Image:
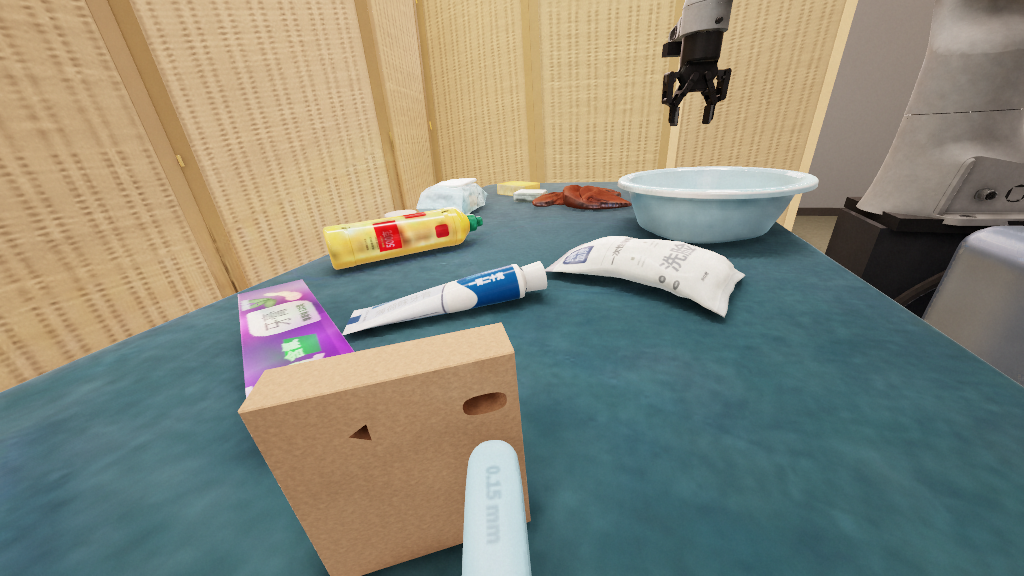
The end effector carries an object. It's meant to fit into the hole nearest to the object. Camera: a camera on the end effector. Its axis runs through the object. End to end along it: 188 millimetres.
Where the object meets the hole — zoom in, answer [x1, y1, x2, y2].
[340, 306, 610, 576]
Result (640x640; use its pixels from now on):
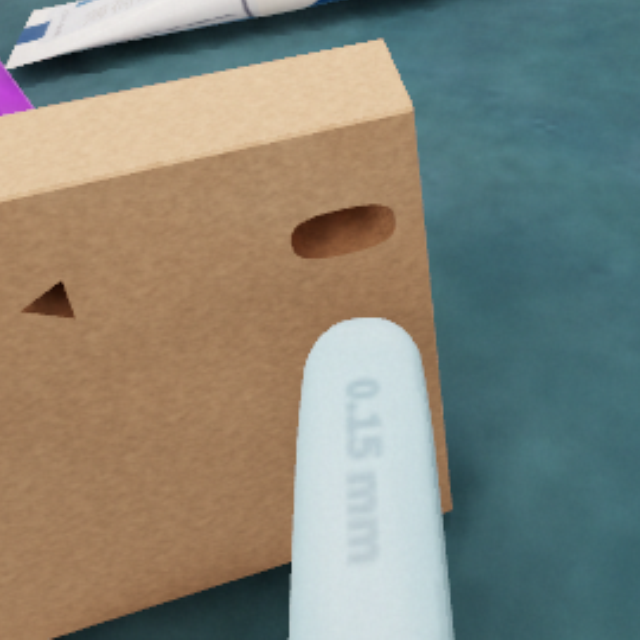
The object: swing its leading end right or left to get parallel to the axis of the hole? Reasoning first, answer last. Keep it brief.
Leading end at (363, 321)
30 mm back along its center line: (363, 574)
If it were straight, that would be at (422, 561)
The difference has a component of 61.1 px left
At about 10.4 px/mm, that's 61.1 / 10.4 = 5.9 mm
Its tail end leans asin(5.9 / 30) = 11° that way, so its leading end points right
So: Left
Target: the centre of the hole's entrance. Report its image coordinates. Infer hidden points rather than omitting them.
(344, 232)
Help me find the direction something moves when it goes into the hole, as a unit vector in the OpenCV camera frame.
[-0.24, -0.39, 0.89]
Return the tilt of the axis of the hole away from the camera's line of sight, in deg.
43
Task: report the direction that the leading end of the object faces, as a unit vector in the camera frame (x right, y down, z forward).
[-0.05, -0.42, 0.91]
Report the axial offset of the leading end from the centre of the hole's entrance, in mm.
16.2
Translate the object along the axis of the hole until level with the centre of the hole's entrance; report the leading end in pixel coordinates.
(342, 235)
